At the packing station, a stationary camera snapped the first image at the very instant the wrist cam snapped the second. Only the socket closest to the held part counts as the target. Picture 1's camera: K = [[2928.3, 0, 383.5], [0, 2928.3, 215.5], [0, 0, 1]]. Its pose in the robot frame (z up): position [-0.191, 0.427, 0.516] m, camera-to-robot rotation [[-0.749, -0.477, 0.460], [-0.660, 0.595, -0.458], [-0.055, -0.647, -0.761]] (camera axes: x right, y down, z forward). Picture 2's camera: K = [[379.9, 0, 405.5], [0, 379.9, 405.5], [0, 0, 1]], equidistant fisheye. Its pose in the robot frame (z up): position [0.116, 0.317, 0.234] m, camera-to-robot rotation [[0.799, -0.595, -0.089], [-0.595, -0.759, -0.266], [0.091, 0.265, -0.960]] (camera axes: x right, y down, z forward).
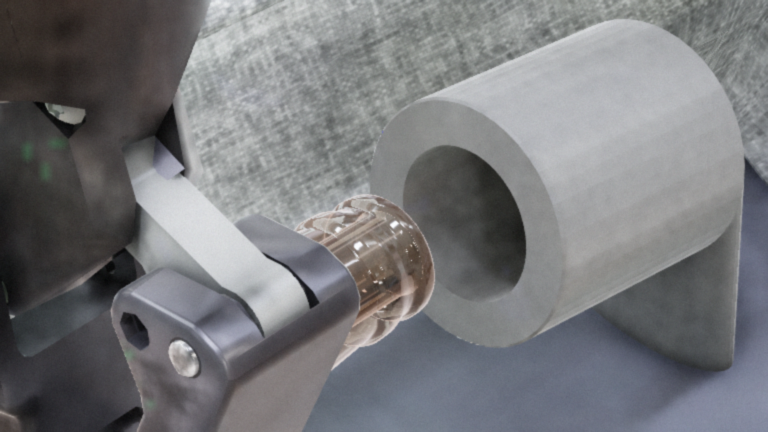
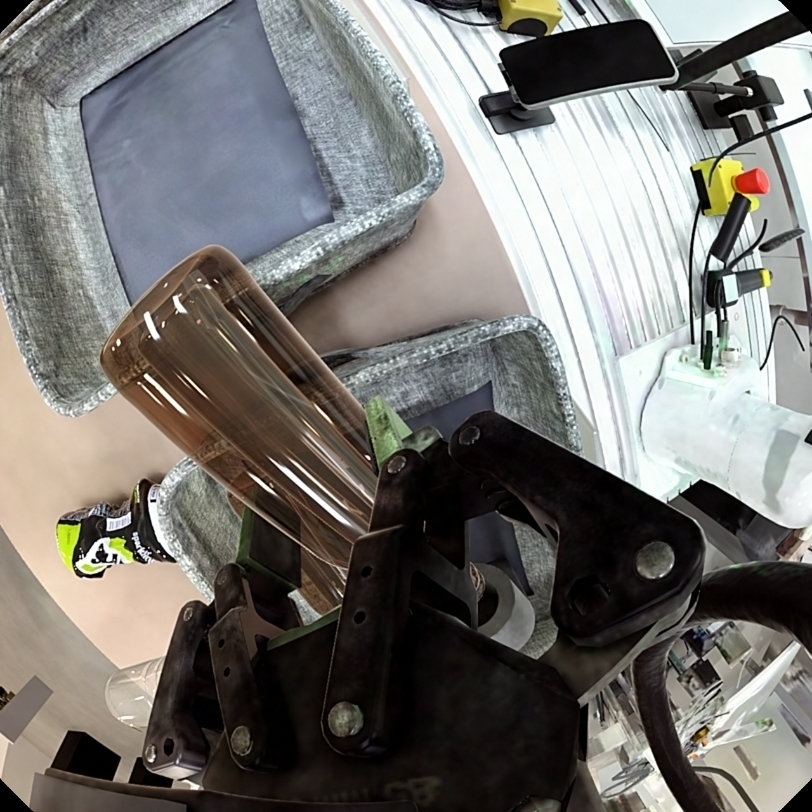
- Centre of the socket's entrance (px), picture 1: (463,224)
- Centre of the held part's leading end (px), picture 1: (389,252)
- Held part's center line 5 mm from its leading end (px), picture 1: (371,262)
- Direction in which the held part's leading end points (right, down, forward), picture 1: [0.66, -0.40, 0.64]
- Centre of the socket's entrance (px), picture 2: (471,602)
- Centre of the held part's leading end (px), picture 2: (464,589)
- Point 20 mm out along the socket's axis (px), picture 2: (459,593)
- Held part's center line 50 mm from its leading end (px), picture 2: (417,552)
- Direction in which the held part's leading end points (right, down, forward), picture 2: [0.54, 0.67, 0.51]
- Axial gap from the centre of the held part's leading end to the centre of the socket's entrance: 17.8 mm
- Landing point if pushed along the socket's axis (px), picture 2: (475,598)
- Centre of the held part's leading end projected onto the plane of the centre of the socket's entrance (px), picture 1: (451,222)
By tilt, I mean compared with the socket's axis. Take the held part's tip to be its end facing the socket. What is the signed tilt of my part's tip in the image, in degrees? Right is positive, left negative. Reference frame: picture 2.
4°
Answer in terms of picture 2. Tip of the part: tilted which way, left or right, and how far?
4° to the right
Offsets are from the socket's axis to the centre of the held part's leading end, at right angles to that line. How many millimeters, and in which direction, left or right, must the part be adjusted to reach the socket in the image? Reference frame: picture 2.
2.3 mm, left
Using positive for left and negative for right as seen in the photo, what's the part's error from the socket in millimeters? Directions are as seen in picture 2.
-2.3 mm
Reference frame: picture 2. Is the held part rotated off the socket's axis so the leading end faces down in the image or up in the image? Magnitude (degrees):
Down, 3°
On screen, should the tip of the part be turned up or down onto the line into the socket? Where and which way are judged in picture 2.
up
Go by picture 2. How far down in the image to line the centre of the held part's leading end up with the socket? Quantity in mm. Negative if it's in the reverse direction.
2.3
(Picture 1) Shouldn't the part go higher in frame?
No
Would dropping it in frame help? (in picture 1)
Yes
